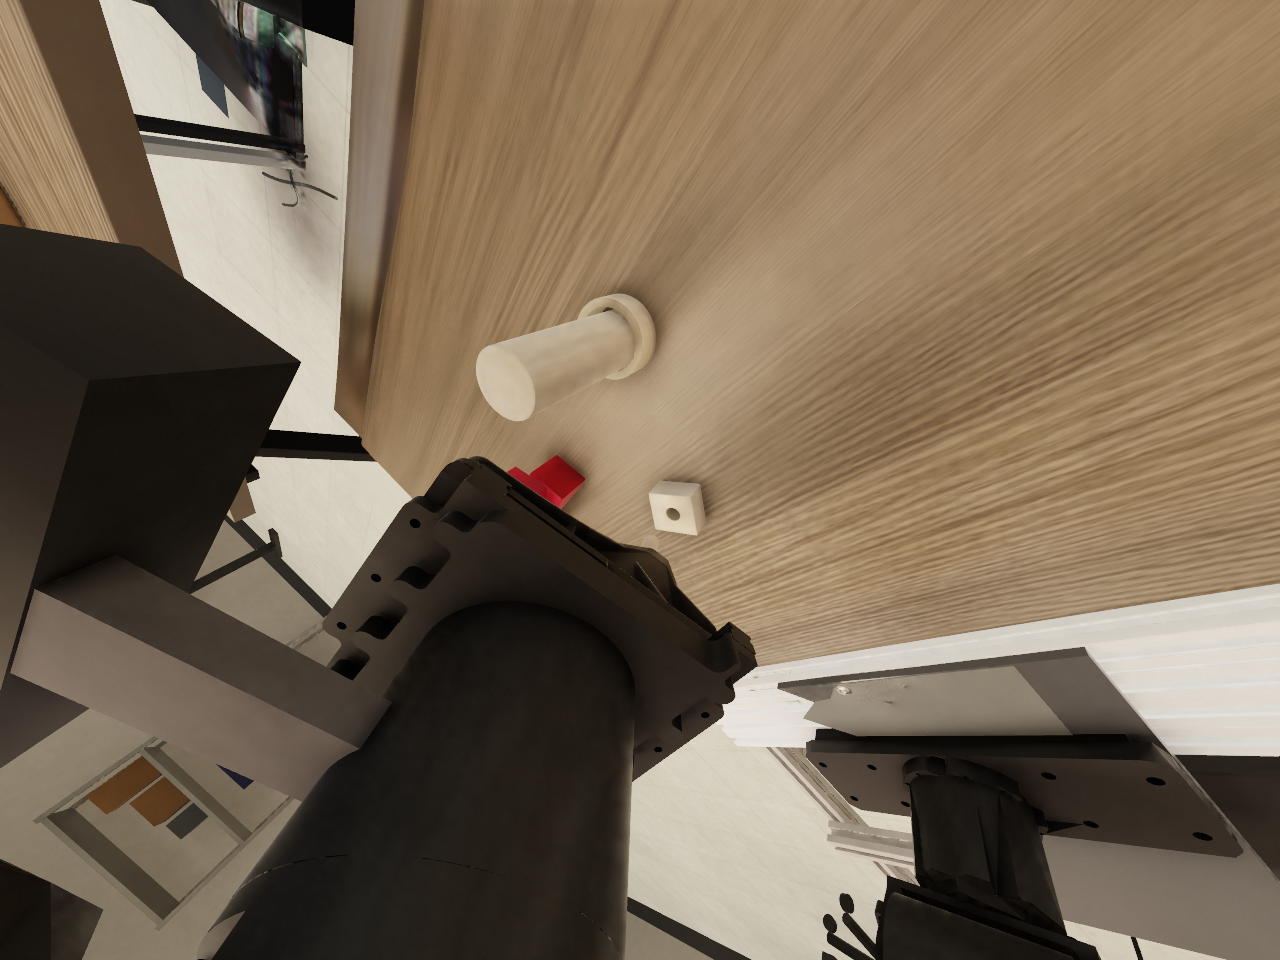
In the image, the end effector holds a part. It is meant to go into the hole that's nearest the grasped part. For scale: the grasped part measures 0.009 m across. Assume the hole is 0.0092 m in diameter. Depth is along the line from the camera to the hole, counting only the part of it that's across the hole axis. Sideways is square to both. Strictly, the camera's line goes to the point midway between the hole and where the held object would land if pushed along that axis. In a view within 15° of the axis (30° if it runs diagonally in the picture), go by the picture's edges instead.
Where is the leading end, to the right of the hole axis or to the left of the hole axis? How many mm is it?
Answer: 0.8 mm left
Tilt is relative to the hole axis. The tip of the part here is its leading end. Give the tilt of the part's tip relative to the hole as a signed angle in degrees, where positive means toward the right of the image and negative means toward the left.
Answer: -8°
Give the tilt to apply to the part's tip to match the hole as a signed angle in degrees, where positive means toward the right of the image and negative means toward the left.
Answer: +8°
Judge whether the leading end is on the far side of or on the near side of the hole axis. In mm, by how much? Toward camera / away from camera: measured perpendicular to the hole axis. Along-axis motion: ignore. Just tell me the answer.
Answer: 3.0 mm to the far side
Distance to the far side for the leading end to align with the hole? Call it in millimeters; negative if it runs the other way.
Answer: -3.0
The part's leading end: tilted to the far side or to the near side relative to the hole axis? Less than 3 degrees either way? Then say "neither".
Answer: far side
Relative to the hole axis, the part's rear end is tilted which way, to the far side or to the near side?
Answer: near side
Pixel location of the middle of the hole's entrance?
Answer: (672, 514)
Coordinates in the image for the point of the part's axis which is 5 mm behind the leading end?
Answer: (650, 545)
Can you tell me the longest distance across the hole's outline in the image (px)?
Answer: 15
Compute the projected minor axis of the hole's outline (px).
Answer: 11
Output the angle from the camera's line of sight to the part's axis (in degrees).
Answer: 25
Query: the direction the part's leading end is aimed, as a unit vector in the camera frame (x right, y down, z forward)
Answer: [0.16, -0.25, 0.95]
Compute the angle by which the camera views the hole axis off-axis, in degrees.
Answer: 43
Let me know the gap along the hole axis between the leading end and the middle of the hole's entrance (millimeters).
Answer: 26.3
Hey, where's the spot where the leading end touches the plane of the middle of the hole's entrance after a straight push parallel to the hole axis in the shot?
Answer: (669, 516)
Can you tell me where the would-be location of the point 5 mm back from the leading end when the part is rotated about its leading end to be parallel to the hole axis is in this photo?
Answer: (647, 547)
